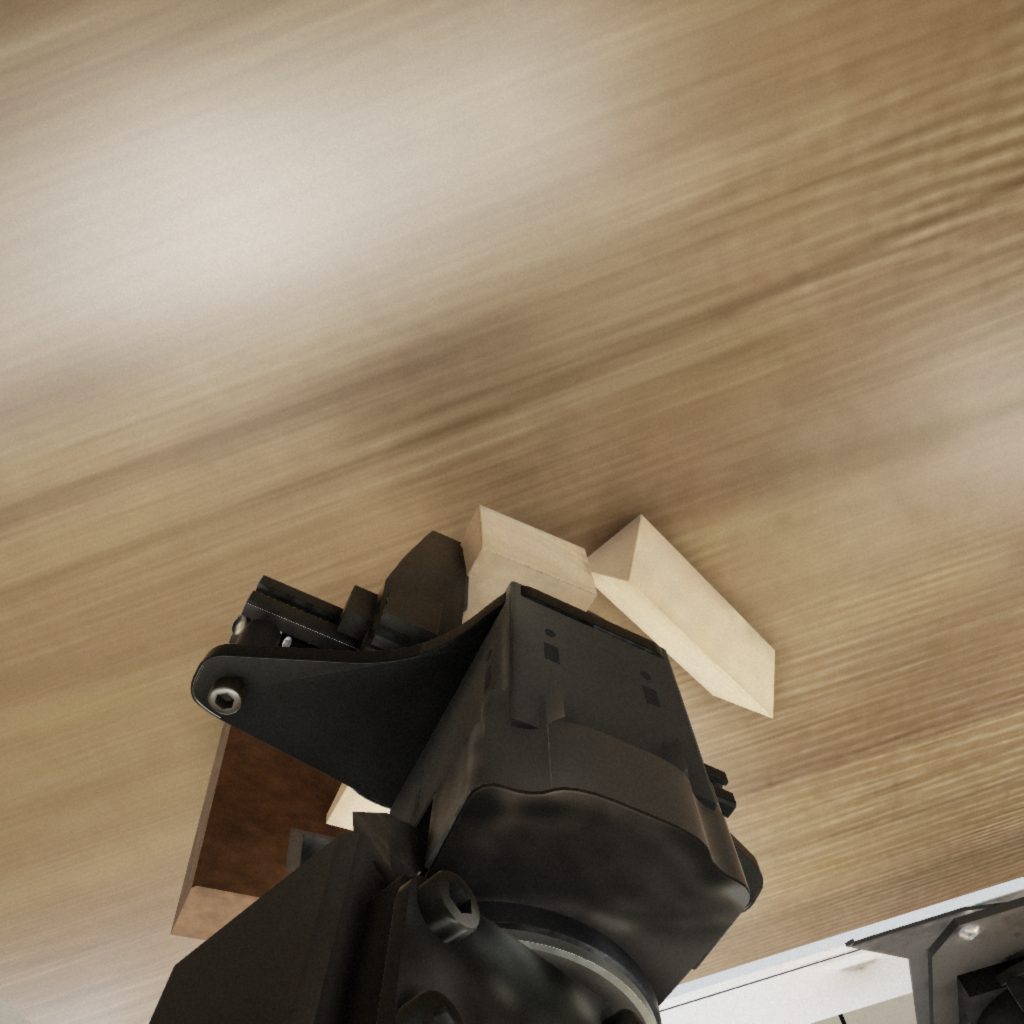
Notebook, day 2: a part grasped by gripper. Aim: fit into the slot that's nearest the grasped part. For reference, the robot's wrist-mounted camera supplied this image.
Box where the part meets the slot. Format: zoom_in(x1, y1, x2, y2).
zoom_in(30, 474, 580, 1024)
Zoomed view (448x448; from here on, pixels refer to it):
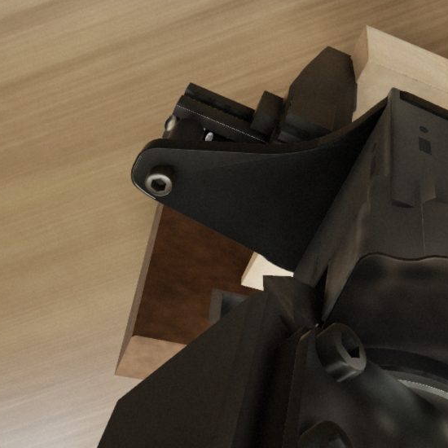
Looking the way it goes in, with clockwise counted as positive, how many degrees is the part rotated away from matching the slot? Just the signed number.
+3.1
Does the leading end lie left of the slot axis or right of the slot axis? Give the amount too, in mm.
left, 0.3 mm
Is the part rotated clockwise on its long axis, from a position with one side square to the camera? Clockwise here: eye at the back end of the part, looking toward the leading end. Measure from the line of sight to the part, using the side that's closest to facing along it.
no
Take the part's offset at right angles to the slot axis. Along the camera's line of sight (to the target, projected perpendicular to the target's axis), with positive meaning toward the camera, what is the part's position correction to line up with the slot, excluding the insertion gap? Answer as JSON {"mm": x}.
{"mm": -2.9}
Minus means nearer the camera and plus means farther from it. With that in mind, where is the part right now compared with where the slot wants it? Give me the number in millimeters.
-2.9 mm
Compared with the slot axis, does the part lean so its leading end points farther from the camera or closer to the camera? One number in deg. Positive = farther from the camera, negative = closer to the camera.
-3.3
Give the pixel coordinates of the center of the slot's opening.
(270, 317)
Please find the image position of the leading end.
(283, 293)
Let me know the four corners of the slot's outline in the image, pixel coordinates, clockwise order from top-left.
(222, 293), (316, 313), (317, 342), (219, 322)
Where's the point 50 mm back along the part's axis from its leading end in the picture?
(350, 174)
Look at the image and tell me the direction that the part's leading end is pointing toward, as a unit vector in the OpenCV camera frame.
[-0.45, 0.83, 0.33]
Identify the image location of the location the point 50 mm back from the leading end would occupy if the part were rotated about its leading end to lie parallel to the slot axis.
(348, 180)
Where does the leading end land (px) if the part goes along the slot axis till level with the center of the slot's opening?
(265, 323)
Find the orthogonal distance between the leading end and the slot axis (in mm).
2.9 mm
